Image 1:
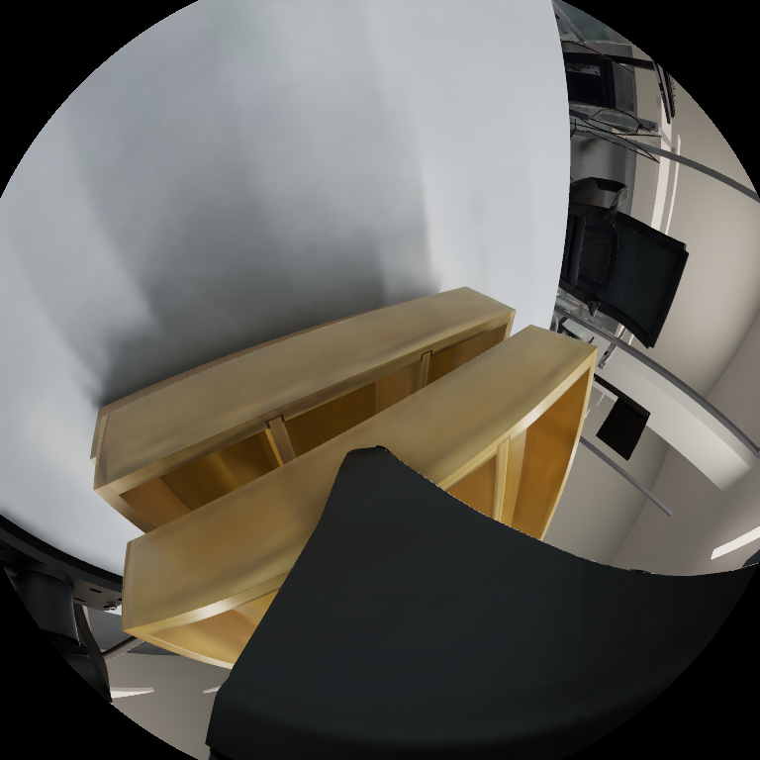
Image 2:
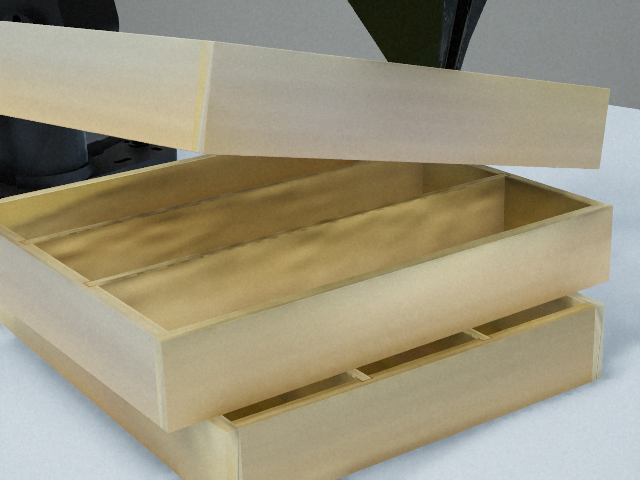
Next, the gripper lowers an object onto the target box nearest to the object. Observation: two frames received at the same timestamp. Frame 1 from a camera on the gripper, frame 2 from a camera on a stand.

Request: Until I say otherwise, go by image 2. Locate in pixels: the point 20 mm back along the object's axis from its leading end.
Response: (271, 93)

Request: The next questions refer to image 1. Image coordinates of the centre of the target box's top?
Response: (367, 518)

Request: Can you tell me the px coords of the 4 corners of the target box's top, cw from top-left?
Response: (91, 489), (517, 309), (446, 511), (285, 610)

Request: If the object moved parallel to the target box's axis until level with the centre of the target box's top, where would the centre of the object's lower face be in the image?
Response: (375, 519)

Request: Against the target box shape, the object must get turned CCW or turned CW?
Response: CW

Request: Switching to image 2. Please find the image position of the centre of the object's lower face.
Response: (267, 135)

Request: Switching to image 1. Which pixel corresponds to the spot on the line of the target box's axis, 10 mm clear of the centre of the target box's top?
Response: (376, 529)

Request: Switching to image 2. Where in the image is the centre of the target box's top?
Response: (279, 206)

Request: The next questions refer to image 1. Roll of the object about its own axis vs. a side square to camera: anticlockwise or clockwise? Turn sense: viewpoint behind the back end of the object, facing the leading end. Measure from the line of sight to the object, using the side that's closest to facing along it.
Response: Clockwise

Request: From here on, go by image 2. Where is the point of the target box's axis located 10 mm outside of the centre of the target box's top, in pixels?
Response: (278, 187)

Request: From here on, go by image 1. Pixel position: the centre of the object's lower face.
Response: (409, 561)

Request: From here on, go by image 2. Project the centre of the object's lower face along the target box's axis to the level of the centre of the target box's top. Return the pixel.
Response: (270, 213)

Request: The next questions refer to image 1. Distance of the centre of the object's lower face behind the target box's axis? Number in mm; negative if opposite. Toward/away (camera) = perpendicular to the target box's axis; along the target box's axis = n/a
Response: 10.6

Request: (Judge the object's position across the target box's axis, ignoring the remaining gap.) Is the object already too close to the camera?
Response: No

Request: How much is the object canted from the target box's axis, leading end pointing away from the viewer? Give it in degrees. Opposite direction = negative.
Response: 14

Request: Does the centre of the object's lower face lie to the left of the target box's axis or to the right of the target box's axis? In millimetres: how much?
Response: Right, 4.2 mm

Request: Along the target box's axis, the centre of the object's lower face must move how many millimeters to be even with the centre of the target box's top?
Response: 39.9 mm

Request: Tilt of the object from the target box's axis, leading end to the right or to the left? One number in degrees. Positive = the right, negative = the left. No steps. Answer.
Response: 2

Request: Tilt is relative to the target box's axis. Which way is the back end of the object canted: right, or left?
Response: It's canted left.

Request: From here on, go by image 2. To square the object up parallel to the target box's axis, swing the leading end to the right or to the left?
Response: Right

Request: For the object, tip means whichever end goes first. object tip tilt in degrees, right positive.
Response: -8
